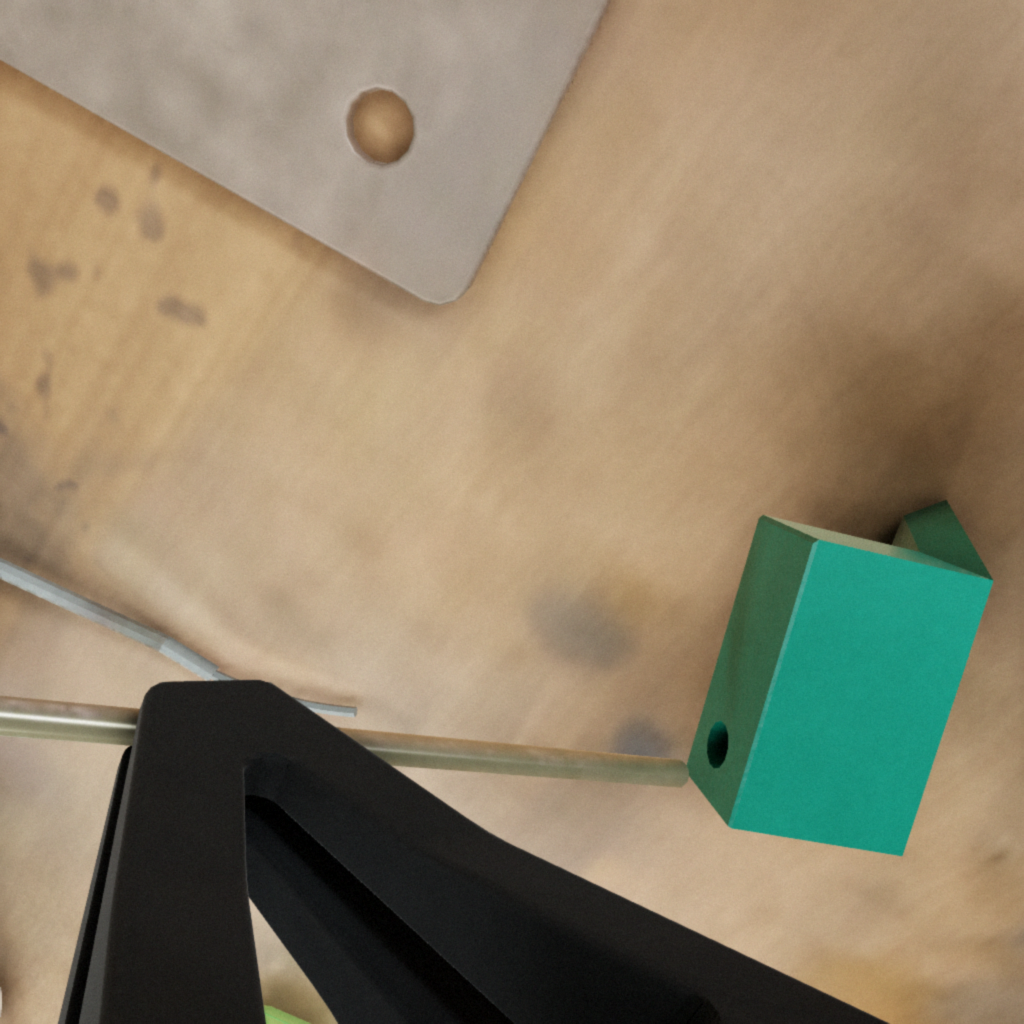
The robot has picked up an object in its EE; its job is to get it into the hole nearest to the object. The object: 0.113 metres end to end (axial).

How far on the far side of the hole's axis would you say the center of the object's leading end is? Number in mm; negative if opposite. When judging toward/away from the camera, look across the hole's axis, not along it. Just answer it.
-2.5

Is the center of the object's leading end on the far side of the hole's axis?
No

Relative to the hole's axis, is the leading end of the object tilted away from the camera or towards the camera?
Away

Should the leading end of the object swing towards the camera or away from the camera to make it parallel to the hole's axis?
Towards

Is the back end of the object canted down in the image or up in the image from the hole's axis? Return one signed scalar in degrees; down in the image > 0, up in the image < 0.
3
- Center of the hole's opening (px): (717, 744)
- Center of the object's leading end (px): (681, 773)
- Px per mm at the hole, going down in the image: 6.7
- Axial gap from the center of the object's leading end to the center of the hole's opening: 6.3 mm
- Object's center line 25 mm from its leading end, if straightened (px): (519, 745)
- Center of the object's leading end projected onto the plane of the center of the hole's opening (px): (720, 780)
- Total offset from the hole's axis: 5.7 mm
